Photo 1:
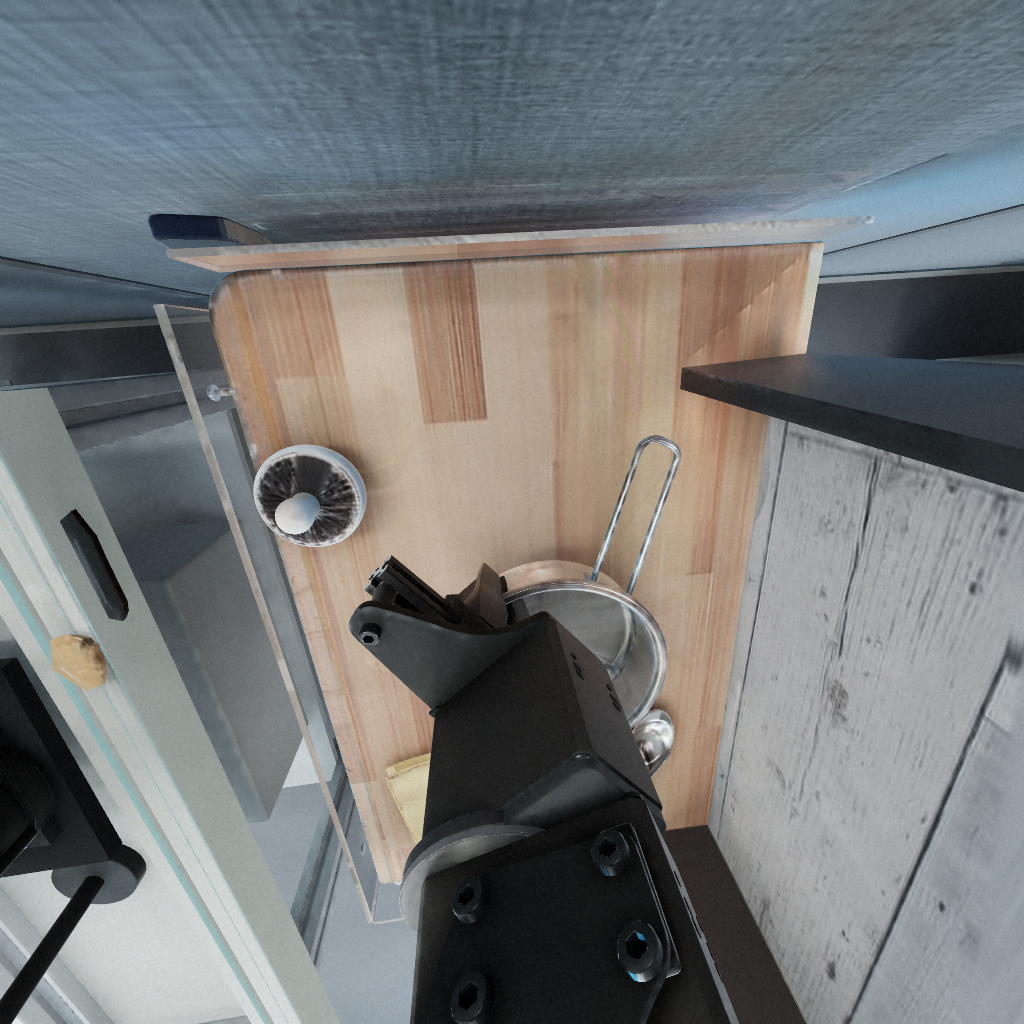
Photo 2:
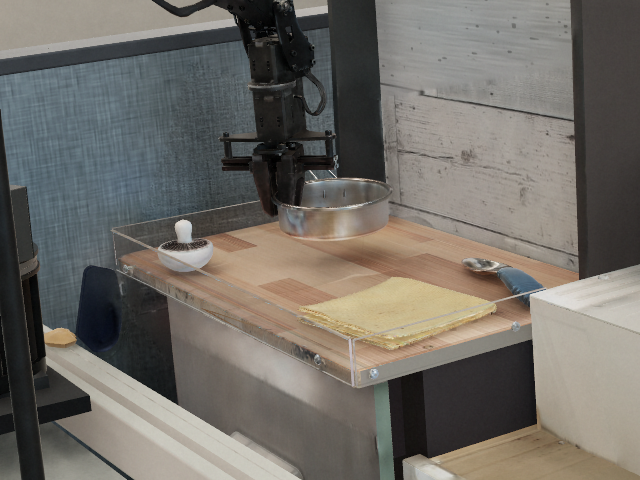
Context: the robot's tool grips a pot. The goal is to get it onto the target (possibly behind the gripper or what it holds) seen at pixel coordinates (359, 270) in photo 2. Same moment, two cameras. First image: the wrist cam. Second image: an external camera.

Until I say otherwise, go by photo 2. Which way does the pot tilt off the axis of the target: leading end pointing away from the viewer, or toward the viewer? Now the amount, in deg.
away, 1°
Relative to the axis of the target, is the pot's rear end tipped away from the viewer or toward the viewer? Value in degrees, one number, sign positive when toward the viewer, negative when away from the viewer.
1
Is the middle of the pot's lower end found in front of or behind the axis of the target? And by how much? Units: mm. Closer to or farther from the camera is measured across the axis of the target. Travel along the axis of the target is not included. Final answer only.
behind, 22.2 mm
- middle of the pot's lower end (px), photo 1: (545, 636)
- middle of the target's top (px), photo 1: (544, 642)
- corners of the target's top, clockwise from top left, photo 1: (195, 272), (827, 235), (725, 832), (375, 885)
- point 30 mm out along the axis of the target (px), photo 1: (554, 679)
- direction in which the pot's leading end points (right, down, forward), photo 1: [-0.10, -0.38, 0.92]
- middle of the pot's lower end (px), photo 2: (334, 227)
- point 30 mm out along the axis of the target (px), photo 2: (357, 234)
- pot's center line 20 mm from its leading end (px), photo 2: (332, 203)
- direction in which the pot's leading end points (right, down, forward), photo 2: [0.06, 0.96, 0.28]
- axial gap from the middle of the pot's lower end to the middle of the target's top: 31.8 mm
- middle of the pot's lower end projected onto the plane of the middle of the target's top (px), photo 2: (337, 264)
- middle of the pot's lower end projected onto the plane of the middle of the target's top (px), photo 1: (535, 601)
